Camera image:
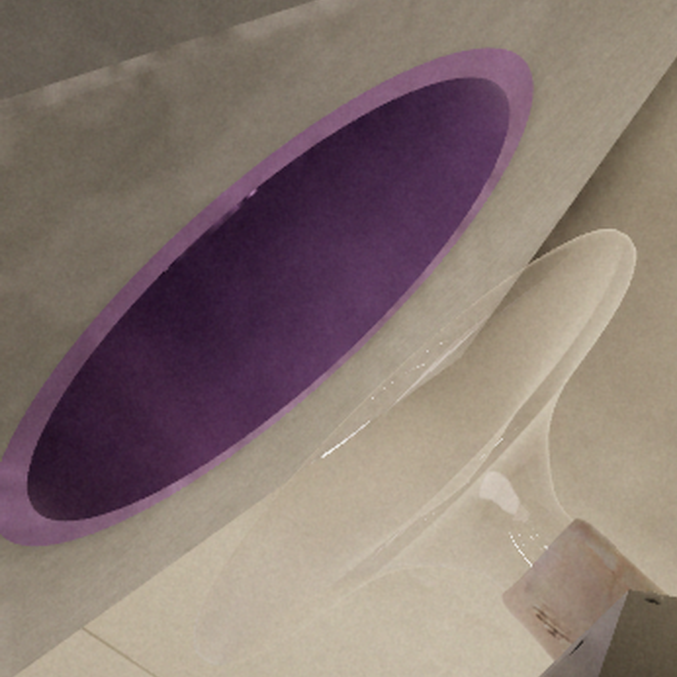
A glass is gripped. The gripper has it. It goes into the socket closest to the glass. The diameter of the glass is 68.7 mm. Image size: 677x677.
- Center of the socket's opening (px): [292, 307]
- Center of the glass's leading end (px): [424, 442]
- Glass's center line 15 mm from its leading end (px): [513, 530]
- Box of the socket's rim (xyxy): [28, 79, 508, 520]
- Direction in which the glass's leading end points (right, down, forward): [-0.72, -0.69, 0.11]
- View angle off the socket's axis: 74°
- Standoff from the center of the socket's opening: 22.7 mm
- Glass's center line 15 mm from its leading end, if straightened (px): [512, 532]
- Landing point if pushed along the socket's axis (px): [292, 308]

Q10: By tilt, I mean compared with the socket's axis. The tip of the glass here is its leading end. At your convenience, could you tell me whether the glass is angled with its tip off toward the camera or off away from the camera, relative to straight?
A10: Away

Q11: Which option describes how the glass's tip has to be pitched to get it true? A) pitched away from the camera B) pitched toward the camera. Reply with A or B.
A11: B

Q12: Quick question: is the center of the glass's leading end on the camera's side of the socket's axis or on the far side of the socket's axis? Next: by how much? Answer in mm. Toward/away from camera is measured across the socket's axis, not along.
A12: 0.2 mm to the far side
